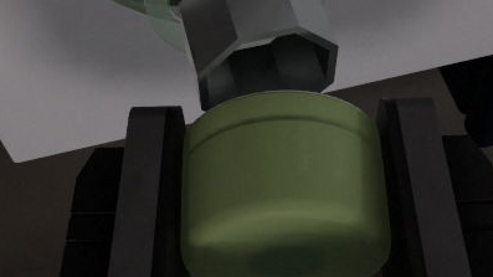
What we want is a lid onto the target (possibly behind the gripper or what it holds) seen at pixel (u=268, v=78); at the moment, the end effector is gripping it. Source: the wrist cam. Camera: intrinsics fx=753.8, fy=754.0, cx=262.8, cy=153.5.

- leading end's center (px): (281, 150)
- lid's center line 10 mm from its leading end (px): (284, 210)
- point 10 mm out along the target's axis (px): (285, 130)
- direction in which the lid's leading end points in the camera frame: [-0.03, -0.84, 0.55]
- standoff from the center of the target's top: 13 mm
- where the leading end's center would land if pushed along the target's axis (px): (258, 80)
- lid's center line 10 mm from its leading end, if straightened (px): (300, 209)

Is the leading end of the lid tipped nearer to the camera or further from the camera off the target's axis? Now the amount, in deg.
further, 4 deg

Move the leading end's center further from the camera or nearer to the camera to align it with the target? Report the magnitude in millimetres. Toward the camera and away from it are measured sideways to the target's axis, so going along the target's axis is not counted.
0 mm

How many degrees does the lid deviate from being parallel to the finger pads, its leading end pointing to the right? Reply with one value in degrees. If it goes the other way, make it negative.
0

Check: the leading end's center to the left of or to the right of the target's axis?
left

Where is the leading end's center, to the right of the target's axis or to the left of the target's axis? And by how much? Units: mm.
left, 2 mm

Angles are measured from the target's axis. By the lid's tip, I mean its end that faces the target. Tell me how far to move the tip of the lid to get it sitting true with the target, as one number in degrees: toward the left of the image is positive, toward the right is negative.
13°

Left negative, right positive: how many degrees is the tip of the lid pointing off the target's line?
13°
